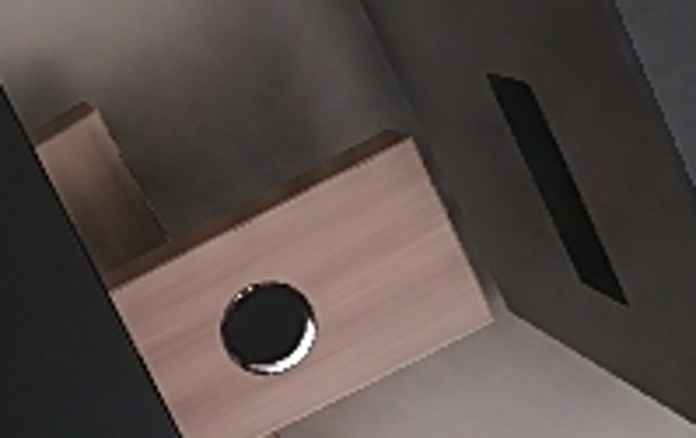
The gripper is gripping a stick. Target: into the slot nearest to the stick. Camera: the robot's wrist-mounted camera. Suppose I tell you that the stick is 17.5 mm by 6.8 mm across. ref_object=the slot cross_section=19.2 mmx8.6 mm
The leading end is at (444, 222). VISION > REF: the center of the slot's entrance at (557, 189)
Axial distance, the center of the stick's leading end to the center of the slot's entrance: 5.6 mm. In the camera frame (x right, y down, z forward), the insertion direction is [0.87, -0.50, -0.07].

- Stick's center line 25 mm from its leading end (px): (177, 358)
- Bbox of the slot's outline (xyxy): [484, 71, 632, 309]
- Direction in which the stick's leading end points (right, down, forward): [0.89, -0.45, -0.10]
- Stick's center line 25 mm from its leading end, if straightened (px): (184, 370)
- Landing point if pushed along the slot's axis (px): (504, 188)
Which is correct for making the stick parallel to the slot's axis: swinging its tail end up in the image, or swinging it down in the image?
Down
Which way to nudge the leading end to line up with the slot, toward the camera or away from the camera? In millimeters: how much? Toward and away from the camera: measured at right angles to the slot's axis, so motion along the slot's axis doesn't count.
Toward, 12.8 mm
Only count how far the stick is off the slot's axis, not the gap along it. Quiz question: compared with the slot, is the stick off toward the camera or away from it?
Away from it
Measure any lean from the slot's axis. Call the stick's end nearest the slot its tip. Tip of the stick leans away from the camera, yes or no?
No
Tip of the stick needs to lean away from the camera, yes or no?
Yes
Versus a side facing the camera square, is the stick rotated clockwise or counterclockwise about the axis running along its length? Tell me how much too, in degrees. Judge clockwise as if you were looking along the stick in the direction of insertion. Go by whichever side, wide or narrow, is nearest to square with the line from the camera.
Clockwise, 16°
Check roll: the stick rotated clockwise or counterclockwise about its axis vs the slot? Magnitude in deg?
Counterclockwise, 4°
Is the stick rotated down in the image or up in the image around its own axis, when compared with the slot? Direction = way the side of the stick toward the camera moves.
Up
